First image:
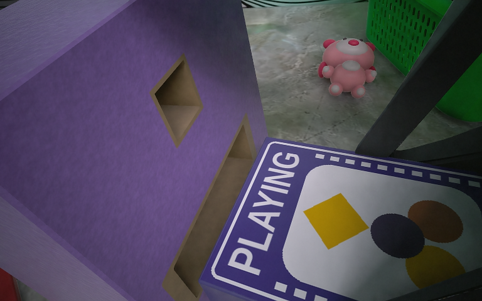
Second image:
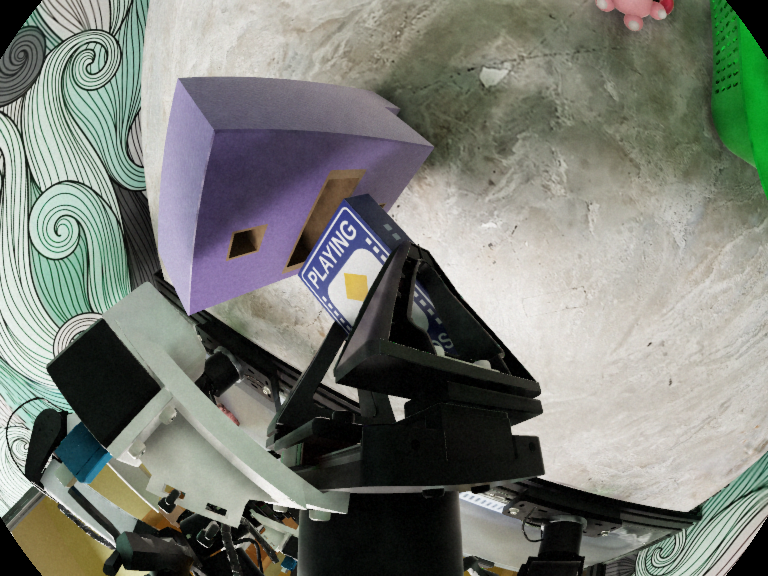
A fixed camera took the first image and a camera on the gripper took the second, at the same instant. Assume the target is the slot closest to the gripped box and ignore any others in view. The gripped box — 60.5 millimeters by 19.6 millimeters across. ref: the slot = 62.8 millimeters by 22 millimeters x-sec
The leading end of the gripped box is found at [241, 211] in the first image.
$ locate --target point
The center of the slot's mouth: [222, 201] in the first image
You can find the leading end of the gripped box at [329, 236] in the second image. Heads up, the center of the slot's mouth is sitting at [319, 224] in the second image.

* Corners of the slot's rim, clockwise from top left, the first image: [243, 123], [252, 160], [196, 298], [172, 269]
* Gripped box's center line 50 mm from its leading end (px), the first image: [393, 251]
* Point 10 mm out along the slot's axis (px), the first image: [247, 205]
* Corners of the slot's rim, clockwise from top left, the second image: [328, 179], [359, 177], [314, 258], [286, 267]
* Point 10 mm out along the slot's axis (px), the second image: [330, 237]
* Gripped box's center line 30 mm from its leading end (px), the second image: [365, 277]
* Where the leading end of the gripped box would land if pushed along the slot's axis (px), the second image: [321, 226]
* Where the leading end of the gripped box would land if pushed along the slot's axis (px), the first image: [222, 208]
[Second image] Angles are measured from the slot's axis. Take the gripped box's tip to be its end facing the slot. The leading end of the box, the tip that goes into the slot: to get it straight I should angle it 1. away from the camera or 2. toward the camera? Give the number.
1
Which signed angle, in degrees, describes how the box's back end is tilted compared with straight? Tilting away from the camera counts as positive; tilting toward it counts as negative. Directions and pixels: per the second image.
+5°
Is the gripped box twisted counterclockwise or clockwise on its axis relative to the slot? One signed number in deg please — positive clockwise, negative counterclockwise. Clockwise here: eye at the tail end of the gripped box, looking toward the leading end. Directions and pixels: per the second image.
0
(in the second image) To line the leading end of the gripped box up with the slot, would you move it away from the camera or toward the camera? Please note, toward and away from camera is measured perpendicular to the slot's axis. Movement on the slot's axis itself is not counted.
Toward
